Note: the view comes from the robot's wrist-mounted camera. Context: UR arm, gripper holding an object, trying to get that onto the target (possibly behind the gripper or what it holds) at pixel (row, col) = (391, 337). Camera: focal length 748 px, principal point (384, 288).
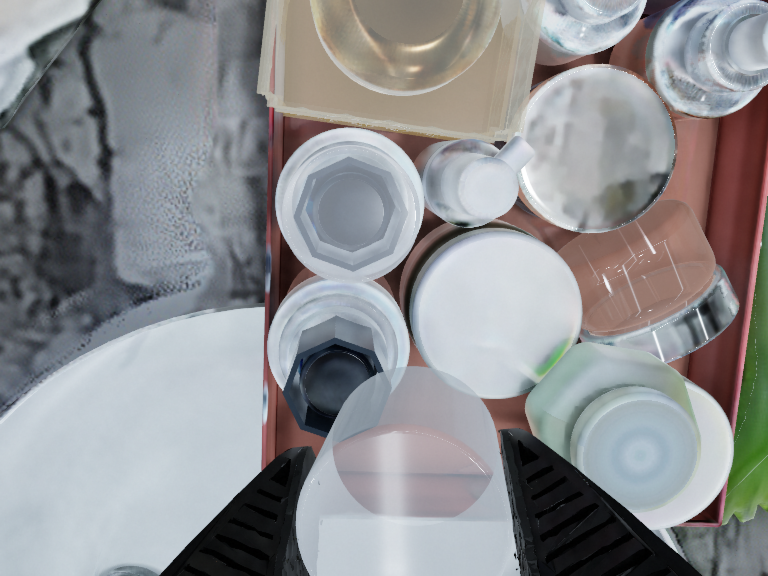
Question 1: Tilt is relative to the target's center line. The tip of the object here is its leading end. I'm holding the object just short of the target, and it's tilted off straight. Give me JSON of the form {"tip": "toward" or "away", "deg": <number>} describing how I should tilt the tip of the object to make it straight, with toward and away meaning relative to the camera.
{"tip": "toward", "deg": 3}
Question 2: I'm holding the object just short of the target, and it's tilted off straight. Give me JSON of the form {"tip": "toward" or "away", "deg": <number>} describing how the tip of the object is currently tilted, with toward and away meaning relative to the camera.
{"tip": "away", "deg": 3}
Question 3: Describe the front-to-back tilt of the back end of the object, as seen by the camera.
Leaning toward the camera
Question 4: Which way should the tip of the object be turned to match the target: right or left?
Left
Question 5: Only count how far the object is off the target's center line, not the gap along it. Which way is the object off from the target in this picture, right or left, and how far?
Right, 14.9 mm
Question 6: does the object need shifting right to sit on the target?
no
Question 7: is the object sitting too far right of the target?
yes
